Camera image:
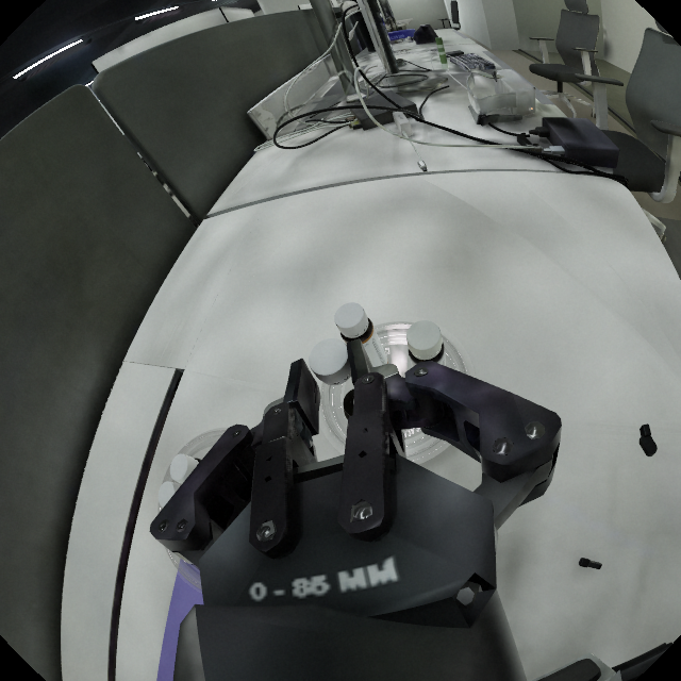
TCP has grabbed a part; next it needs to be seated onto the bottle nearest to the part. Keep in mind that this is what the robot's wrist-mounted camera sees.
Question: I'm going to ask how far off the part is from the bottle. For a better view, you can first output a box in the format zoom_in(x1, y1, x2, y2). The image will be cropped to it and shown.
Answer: zoom_in(290, 330, 400, 440)
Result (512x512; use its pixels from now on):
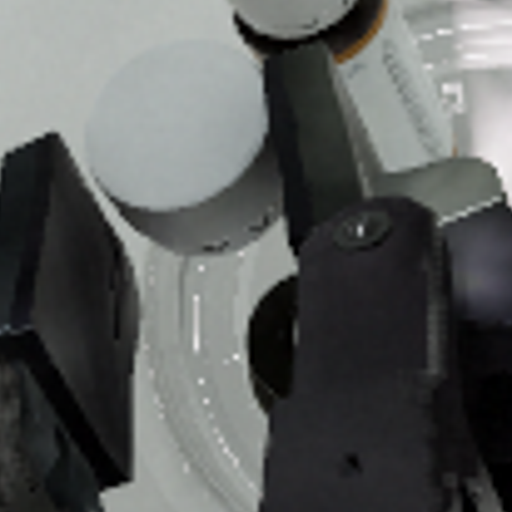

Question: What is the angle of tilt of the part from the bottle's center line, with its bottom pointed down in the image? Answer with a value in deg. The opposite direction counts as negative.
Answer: 0

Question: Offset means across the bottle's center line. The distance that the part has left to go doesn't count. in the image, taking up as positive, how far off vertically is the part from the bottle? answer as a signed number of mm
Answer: +9.4 mm

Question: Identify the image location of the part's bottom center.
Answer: [213, 176]

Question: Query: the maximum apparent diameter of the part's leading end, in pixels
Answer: 180 px

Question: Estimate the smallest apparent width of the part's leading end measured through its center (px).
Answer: 151 px

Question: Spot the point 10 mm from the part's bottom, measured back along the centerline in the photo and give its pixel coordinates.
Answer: [185, 135]

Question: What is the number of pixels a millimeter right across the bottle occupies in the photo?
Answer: 7.6

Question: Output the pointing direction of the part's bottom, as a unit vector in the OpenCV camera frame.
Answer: [0.29, 0.51, 0.81]

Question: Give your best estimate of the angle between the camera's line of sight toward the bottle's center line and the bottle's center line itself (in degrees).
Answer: 26 degrees

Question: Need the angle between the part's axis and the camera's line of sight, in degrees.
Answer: 32 degrees

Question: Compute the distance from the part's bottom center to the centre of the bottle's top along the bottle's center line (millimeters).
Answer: 28.8 mm

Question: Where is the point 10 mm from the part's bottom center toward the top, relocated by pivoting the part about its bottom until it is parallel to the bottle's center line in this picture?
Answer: [182, 136]

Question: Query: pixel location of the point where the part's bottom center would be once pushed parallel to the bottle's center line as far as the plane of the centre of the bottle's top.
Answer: [287, 269]

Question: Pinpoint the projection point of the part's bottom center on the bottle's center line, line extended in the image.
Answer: [240, 246]
